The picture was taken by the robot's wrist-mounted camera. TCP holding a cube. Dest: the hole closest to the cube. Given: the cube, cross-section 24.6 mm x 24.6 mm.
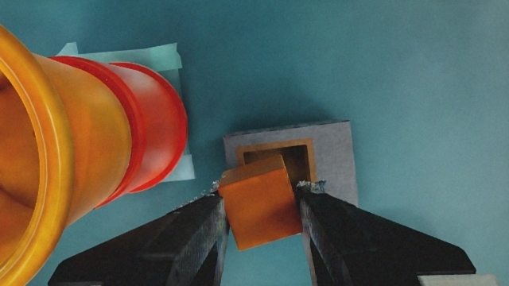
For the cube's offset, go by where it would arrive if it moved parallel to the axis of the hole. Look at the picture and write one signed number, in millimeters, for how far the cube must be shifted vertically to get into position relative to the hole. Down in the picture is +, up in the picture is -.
-3.0 mm
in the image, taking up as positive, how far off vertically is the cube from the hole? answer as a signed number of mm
-3.0 mm
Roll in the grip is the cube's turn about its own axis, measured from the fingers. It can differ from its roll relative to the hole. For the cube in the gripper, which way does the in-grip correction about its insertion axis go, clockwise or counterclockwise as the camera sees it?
clockwise
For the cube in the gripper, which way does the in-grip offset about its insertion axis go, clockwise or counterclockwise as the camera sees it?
counterclockwise
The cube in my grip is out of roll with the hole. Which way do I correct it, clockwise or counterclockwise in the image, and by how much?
Clockwise, by 10°.
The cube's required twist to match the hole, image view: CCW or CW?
CW
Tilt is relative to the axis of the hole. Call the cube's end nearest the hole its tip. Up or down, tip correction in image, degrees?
Down 5°
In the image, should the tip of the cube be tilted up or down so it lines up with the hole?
down
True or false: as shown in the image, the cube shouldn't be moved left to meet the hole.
True
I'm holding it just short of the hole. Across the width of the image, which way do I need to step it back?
To the right.
